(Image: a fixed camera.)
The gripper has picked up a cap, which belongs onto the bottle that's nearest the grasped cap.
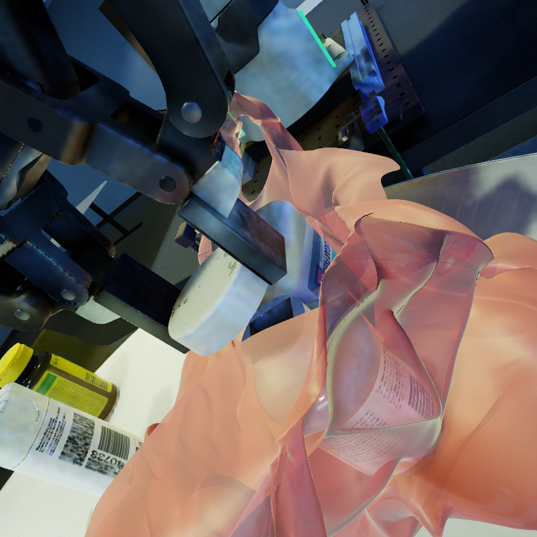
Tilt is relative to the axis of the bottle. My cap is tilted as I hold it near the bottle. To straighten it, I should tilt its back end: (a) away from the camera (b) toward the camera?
b
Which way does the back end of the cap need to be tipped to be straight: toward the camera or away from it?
The back end needs to be tipped toward the camera.
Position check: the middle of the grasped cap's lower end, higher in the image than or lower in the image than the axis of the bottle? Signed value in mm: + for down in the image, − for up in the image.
1.5
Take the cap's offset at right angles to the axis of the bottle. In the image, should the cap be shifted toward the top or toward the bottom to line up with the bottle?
Toward the top
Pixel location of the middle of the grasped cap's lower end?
(229, 303)
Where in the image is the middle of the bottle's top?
(271, 329)
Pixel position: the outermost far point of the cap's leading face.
(214, 291)
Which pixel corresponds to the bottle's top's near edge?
(293, 346)
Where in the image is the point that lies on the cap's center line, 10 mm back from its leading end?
(207, 287)
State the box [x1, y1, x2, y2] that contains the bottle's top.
[240, 294, 305, 368]
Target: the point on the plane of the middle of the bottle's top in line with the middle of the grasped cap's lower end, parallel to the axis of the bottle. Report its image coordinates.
(269, 333)
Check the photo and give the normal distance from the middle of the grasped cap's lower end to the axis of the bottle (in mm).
1.6 mm
